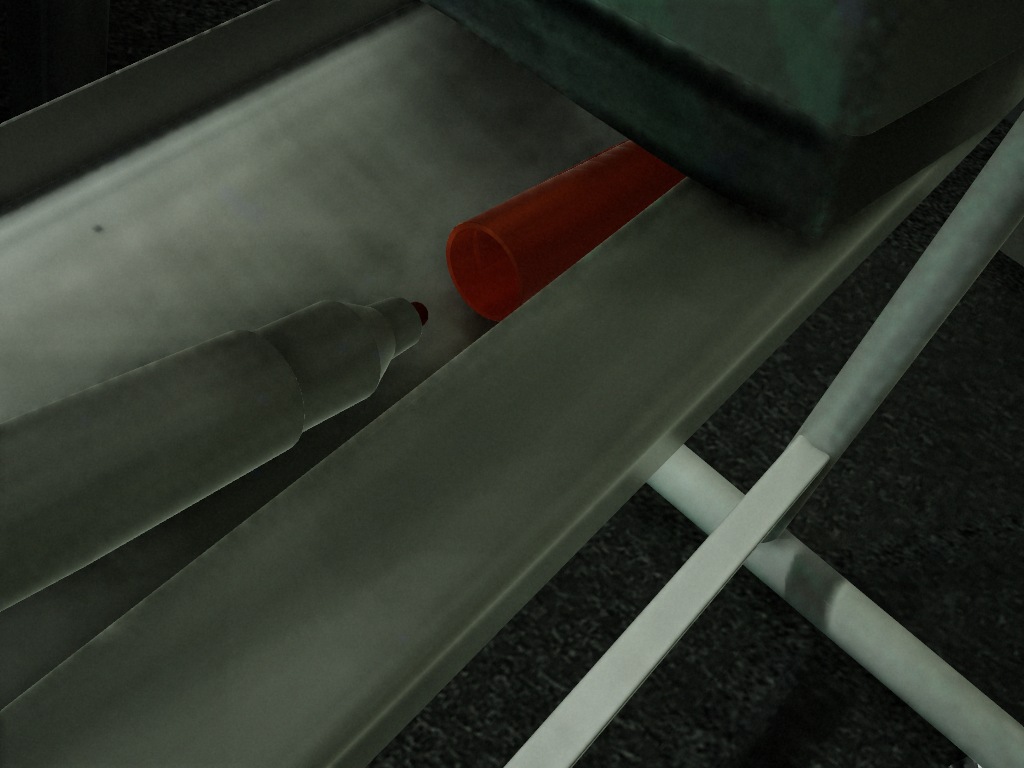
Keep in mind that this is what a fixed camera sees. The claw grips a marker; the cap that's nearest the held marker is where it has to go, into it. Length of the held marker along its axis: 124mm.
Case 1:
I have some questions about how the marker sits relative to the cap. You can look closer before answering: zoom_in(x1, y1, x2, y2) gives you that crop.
zoom_in(240, 100, 650, 510)
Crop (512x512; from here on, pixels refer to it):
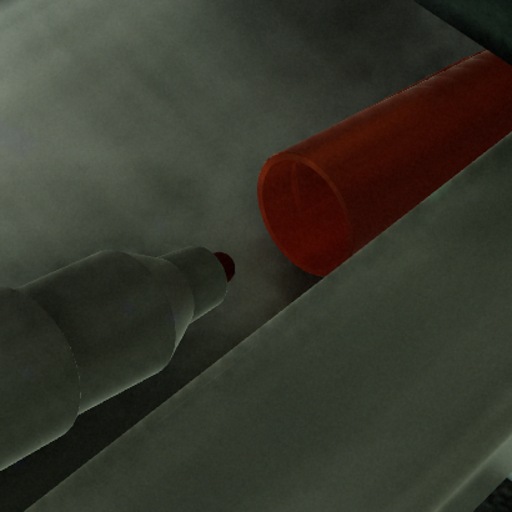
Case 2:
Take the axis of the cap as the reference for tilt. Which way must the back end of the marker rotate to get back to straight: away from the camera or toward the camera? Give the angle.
Away from the camera, 7.9°
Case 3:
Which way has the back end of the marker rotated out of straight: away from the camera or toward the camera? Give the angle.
Toward the camera, 7.9°
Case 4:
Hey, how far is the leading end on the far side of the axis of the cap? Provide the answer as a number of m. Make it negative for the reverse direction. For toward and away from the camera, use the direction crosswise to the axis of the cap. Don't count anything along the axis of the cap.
-0.0052
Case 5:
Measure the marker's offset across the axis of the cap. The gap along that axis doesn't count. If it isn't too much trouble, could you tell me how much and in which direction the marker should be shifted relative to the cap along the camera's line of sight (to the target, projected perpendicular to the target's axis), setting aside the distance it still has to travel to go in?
5.2 mm away from the camera
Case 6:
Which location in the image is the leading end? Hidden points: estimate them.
[228, 263]
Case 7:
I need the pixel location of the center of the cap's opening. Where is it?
[304, 215]
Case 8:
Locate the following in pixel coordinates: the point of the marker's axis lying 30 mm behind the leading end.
[24, 362]
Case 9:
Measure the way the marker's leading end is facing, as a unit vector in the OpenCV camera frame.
[0.61, -0.36, 0.70]
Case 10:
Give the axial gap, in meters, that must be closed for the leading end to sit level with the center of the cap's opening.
0.0165 m
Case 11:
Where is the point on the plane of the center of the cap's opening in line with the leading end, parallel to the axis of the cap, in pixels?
[331, 207]
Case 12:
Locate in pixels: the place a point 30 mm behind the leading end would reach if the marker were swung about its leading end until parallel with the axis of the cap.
[11, 383]
